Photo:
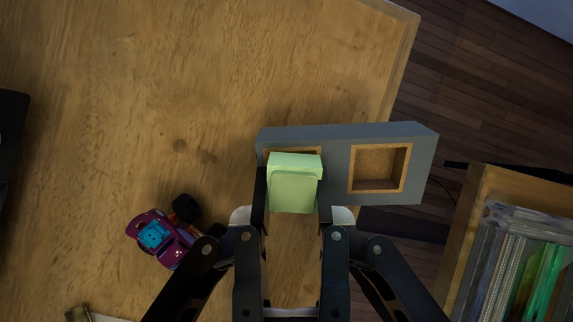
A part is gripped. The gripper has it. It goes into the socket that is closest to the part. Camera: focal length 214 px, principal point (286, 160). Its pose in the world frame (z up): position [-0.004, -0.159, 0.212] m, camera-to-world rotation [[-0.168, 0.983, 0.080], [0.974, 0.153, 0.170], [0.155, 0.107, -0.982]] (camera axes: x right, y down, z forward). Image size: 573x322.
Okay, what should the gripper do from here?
Twist the part 6.5 deg anticlockwise, as seen from its tail end. Then slide it straight in.

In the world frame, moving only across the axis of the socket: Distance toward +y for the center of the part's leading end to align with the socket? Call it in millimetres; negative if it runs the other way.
-0.2

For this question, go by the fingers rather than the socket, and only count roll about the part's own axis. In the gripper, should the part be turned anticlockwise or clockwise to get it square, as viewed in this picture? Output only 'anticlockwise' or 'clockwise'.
anticlockwise

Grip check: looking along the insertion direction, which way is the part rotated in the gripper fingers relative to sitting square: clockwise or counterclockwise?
Clockwise

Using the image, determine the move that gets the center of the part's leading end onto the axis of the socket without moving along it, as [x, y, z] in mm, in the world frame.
[0.2, -0.2, -0.1]

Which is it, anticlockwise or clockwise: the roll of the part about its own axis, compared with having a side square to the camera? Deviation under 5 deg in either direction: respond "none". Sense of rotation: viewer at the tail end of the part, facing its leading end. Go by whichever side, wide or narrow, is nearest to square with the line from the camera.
none

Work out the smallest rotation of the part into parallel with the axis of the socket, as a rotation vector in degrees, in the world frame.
[0, 0, 0]

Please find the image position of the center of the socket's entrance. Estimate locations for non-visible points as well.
(292, 172)

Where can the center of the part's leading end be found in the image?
(293, 174)

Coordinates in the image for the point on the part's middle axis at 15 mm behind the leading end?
(293, 186)

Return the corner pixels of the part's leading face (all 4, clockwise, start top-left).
(270, 151), (319, 154), (314, 195), (269, 192)

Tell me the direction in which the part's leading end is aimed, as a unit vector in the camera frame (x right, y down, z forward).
[0.04, -0.44, 0.90]

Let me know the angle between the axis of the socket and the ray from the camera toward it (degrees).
29.6

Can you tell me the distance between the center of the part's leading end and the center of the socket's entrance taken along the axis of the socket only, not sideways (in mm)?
2.8

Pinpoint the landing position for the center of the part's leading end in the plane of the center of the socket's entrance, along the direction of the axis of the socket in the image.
(293, 172)

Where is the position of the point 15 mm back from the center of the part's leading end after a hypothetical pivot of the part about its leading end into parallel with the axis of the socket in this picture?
(293, 186)
